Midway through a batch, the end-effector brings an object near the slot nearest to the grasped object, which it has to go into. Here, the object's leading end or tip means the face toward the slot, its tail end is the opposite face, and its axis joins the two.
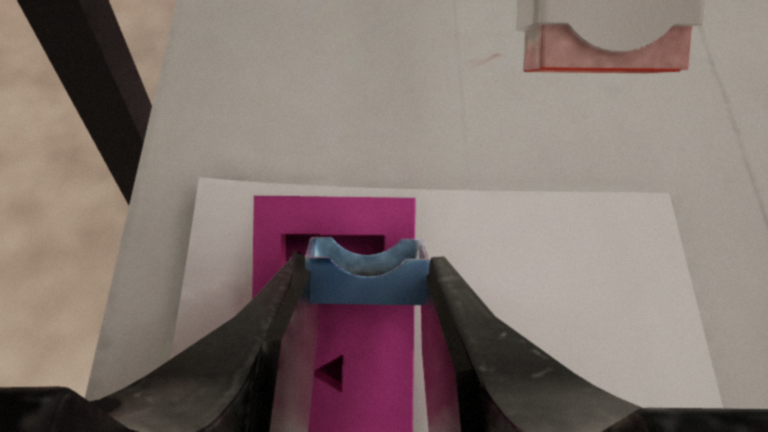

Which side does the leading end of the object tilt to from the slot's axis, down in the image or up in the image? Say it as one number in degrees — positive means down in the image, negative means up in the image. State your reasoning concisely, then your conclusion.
Leading end at [366, 259]
10 mm back along its center line: [366, 273]
If it were straight, that would be at [366, 261]
The difference has a component of 12.3 px down in the image
At about 5.13 px/mm, that's 12.3 / 5.13 = 2.4 mm
Its tail end leans asin(2.4 / 10) = 14° that way, so its leading end points up in the image
=> -14
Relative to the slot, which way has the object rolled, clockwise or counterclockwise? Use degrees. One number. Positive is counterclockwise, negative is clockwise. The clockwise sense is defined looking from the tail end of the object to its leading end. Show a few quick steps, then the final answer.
Across its leading end, its midline runs from [309, 258] to [421, 260]
Matched to the slot, that would run from [309, 258] to [421, 259]
So it's rolled about 1° clockwise
=> -1
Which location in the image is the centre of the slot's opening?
[333, 256]
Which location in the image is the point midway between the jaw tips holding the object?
[366, 251]
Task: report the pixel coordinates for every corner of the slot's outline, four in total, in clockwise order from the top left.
[281, 234], [385, 235], [384, 279], [280, 277]
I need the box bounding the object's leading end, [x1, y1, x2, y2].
[309, 236, 422, 281]
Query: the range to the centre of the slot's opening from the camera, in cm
16.8 cm
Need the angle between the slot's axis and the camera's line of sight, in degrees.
4°
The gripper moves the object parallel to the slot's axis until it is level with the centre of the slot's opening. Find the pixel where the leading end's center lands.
[366, 255]
